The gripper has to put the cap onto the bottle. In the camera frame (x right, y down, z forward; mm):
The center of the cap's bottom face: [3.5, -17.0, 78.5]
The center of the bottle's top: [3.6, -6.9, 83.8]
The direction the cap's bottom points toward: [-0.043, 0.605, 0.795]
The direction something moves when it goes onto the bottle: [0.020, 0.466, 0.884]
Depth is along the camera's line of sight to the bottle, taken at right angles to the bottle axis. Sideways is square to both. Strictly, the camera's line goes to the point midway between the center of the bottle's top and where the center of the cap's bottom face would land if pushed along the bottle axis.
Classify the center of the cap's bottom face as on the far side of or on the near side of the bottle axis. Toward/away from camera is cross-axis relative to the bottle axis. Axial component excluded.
far side

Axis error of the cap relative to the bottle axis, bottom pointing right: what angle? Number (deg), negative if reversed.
-3

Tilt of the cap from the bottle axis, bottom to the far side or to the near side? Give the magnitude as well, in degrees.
near side, 10°
